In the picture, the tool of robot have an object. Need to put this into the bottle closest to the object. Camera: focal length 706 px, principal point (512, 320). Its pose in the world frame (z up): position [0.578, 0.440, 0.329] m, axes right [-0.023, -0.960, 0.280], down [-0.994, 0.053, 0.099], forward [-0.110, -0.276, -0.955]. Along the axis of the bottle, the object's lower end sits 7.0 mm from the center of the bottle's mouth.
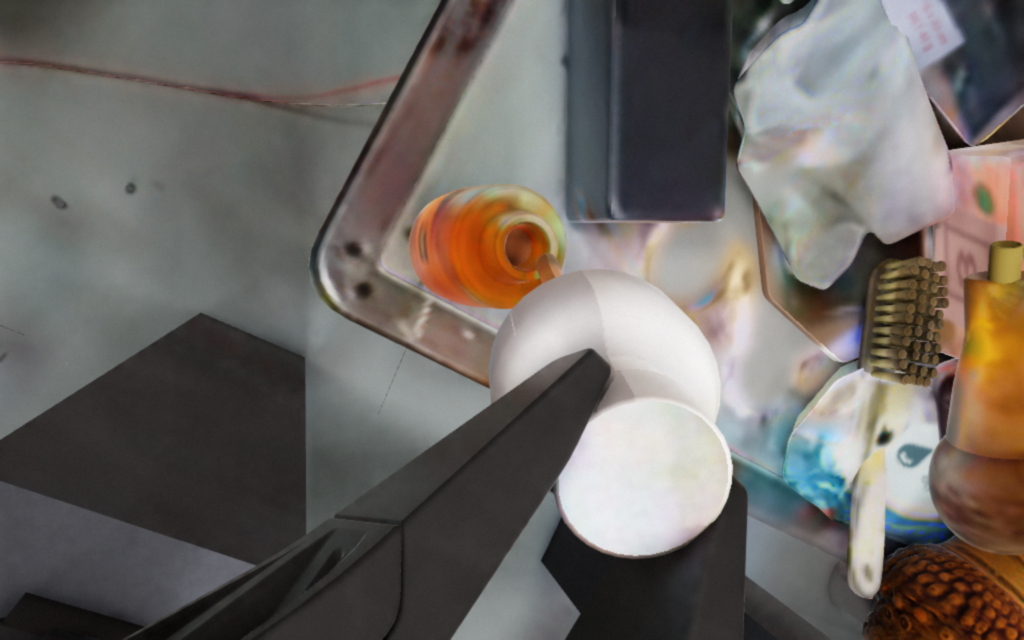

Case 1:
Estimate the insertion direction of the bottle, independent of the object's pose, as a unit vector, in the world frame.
[0.00, 0.00, -1.00]
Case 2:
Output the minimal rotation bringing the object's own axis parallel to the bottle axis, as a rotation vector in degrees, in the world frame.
[14, 9, 0]
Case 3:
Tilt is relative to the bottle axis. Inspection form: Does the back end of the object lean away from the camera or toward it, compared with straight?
The back end leans 13° toward the camera.
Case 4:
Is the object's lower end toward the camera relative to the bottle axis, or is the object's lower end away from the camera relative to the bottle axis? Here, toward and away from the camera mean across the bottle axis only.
away
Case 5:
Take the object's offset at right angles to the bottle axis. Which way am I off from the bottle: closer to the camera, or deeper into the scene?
Deeper into the scene.
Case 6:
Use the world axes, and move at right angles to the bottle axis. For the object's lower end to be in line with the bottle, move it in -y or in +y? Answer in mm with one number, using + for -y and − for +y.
-3.6
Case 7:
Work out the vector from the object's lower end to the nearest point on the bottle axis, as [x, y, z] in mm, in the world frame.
[5.0, 3.6, 0.0]
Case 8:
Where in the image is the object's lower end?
(546, 263)
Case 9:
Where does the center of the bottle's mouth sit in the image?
(527, 247)
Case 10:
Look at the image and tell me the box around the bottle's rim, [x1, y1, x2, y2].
[504, 222, 549, 271]
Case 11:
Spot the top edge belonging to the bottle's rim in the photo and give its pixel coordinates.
(528, 222)
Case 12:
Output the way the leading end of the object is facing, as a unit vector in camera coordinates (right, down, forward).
[-0.05, -0.27, 0.96]
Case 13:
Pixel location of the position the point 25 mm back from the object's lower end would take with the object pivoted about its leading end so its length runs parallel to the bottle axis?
(577, 266)
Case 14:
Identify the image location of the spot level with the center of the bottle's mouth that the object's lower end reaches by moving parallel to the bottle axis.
(539, 263)
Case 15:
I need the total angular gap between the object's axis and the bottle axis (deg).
17
